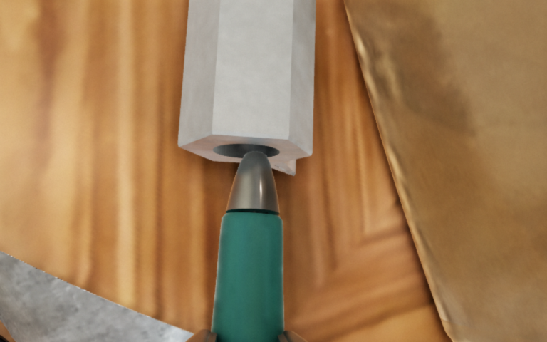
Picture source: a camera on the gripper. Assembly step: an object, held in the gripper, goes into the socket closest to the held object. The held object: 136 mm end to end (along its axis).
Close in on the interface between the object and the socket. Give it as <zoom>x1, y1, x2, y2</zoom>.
<zoom>100, 32, 410, 342</zoom>
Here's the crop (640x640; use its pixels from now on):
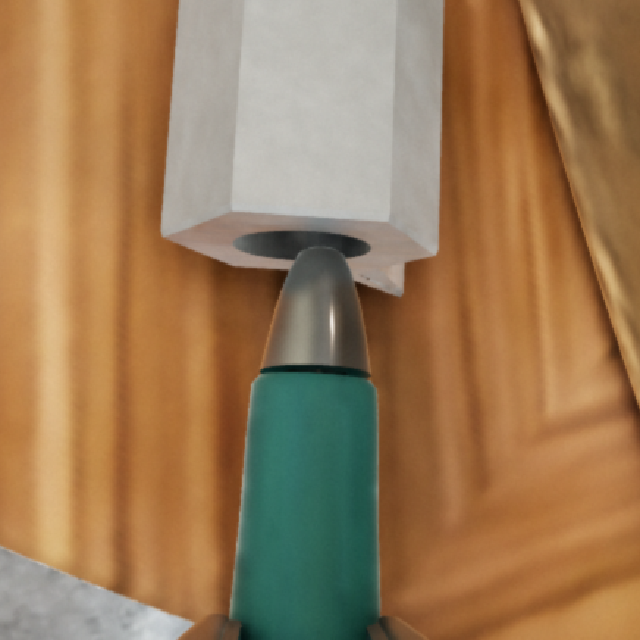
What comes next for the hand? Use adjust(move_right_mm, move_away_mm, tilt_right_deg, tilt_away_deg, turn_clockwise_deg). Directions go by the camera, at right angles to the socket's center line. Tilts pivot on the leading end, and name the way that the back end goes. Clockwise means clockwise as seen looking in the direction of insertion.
adjust(-1.7, 4.1, 0, 4, 0)
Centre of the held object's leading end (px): x=321, y=251
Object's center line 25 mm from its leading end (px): x=306, y=572
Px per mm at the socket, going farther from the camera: 2.6
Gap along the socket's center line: 1 mm
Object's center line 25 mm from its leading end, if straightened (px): x=306, y=570
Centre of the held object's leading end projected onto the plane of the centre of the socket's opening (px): x=322, y=236
